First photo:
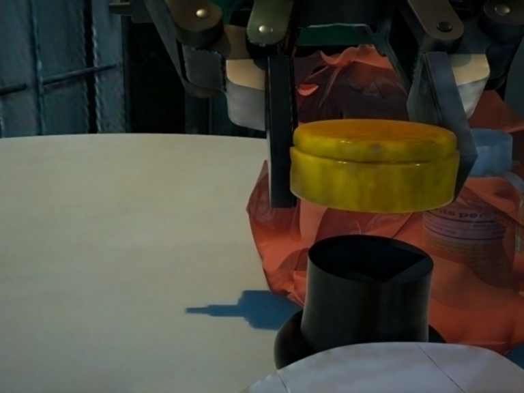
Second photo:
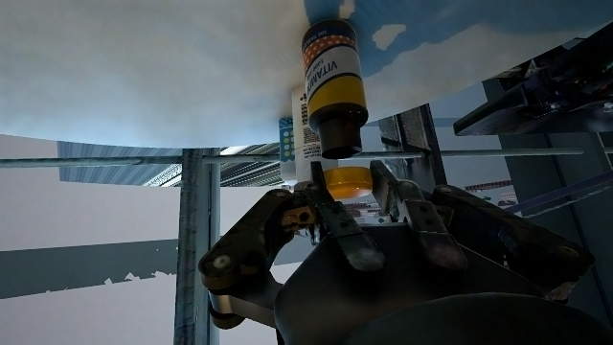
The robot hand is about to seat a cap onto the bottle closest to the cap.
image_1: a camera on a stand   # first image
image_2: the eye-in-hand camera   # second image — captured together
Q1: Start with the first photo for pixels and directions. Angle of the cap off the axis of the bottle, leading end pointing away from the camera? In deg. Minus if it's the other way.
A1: -2.3
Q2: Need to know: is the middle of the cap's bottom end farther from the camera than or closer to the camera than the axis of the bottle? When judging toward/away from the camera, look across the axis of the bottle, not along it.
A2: farther
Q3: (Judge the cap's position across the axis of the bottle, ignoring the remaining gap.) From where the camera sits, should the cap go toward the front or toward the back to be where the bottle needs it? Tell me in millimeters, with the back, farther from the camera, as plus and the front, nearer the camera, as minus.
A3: -1.8 mm
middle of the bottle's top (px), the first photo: (369, 256)
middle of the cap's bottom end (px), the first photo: (370, 189)
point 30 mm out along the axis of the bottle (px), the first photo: (379, 141)
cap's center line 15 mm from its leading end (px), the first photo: (373, 130)
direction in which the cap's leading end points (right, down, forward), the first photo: [-0.01, 0.96, 0.26]
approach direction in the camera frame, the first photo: [-0.02, 0.95, 0.30]
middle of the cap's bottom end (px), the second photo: (343, 174)
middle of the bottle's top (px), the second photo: (341, 153)
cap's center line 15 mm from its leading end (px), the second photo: (345, 194)
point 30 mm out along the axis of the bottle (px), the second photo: (346, 192)
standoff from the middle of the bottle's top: 17.1 mm
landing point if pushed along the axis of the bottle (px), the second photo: (341, 152)
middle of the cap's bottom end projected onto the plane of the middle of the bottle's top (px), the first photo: (365, 253)
